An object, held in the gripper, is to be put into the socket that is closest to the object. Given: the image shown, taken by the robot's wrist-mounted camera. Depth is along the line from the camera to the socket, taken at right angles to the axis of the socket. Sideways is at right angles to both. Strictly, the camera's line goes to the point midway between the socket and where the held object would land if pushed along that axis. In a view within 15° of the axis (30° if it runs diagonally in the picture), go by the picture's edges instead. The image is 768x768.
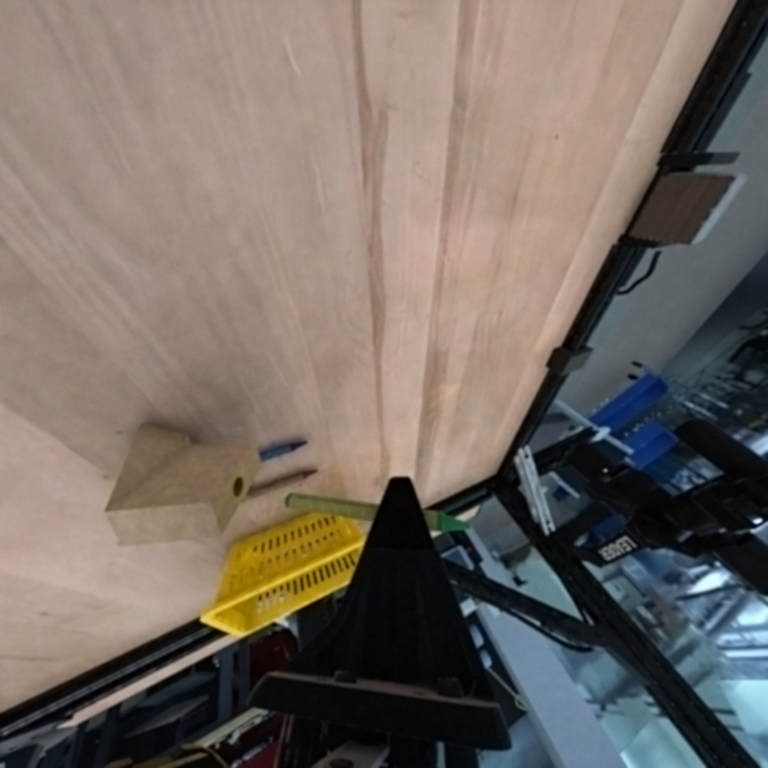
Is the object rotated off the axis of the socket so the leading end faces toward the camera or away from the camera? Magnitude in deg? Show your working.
If it were straight, the object would be seen about 73° from end-on
It's seen about 55° from end-on
Its tail end leans 73 - 55 = 18° toward the camera, so its leading end points away from the camera
Answer: Away, 18 degrees

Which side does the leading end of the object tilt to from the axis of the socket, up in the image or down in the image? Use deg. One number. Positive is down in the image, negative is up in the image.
-10

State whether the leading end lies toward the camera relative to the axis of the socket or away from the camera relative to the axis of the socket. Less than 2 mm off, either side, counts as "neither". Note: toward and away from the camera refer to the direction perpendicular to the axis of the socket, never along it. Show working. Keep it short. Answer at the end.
Leading end at (288, 500), socket at (238, 486)
Gap along the axis ≈ 29.1 mm
Pushed straight in, it lands at (232, 505)
Its miss has a component of 3.9 px toward the camera
Scale that way ≈ 0.95 px/mm
Offset = 3.9 / 0.95 = 4.1 mm
Answer: Toward

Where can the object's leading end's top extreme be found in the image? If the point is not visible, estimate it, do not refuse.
(290, 492)

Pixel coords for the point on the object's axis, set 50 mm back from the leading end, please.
(377, 513)

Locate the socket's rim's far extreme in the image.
(243, 486)

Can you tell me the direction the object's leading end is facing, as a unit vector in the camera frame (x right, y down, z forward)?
[-0.96, 0.02, 0.29]

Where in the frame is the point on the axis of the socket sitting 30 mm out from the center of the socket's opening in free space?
(293, 481)

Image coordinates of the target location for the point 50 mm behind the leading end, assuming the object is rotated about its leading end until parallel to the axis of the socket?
(381, 491)
